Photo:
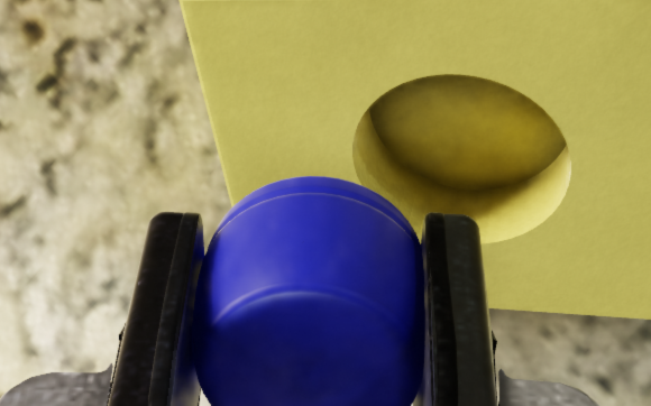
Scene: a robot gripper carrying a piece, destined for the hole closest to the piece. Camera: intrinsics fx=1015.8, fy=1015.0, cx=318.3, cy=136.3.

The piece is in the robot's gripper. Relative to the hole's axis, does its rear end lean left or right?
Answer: right
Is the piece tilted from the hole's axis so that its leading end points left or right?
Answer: left
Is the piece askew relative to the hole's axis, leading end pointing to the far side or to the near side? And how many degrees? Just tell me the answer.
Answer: far side, 9 deg
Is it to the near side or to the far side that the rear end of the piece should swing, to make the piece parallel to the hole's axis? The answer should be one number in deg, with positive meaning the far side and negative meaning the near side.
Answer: 9
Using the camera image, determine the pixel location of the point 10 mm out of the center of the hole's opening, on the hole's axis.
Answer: (451, 206)
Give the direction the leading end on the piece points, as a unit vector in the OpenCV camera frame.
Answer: [0.05, -0.51, 0.86]
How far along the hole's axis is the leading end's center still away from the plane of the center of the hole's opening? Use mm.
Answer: 26.5 mm
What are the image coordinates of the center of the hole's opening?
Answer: (459, 164)
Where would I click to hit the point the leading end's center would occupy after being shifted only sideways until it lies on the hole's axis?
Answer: (436, 284)
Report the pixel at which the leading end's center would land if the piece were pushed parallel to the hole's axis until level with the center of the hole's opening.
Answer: (354, 143)
